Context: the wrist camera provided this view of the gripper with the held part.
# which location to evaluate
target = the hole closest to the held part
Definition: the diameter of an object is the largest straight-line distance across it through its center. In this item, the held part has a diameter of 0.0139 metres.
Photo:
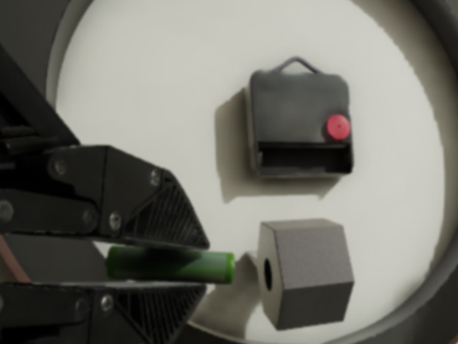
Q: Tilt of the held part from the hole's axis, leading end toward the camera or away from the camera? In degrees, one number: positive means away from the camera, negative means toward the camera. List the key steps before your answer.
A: If it were straight, the held part would be seen about 81° from end-on
It's seen about 88° from end-on
Its tail end leans 88 - 81 = 7° away from the camera, so its leading end points toward the camera
Final answer: -7
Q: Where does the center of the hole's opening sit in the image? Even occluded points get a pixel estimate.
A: (268, 274)
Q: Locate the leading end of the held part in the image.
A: (233, 268)
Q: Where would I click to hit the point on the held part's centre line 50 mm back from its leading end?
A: (107, 262)
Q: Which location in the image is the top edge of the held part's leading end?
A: (234, 252)
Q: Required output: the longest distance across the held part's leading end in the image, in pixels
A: 32 px
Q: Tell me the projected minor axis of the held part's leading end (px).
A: 1 px
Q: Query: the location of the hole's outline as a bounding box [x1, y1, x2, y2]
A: [264, 258, 272, 290]
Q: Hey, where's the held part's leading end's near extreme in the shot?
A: (234, 268)
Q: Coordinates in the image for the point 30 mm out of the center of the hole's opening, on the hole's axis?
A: (197, 281)
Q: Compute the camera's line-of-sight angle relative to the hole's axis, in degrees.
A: 78°
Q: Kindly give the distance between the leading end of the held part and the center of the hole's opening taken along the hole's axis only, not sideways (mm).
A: 14.7 mm
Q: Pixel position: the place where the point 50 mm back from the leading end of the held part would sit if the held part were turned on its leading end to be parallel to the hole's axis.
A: (104, 281)
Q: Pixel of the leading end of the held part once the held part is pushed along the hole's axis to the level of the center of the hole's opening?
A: (267, 265)
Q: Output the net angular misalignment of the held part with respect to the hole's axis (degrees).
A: 11°
